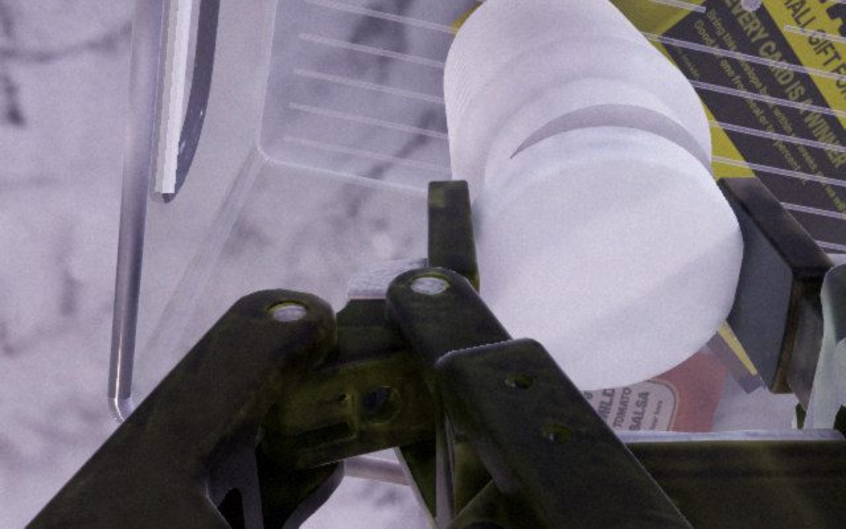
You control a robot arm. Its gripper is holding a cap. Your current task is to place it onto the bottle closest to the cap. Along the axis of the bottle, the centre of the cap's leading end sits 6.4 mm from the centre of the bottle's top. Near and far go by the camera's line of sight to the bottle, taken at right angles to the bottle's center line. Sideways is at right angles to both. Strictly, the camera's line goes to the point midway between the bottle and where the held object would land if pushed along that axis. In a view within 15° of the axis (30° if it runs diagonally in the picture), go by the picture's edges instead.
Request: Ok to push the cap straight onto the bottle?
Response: No. Tilt the cap's rear end 2 degrees right and 5 degrees towards the camera, pivoting on its leading end. Move the cap 4.2 mm right and 2.3 mm towards the camera. Then slide it straight on.

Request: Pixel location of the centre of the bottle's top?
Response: [603, 213]

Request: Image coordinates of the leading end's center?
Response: [592, 248]

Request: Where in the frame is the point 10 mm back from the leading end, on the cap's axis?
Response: [602, 278]

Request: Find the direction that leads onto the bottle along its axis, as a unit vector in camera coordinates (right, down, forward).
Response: [-0.01, -0.45, 0.90]

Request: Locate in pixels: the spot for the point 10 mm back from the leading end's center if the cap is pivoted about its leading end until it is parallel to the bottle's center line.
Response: [603, 273]

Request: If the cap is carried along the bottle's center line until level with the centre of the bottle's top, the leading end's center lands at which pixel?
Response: [586, 232]

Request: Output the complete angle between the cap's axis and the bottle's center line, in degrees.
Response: 5 degrees
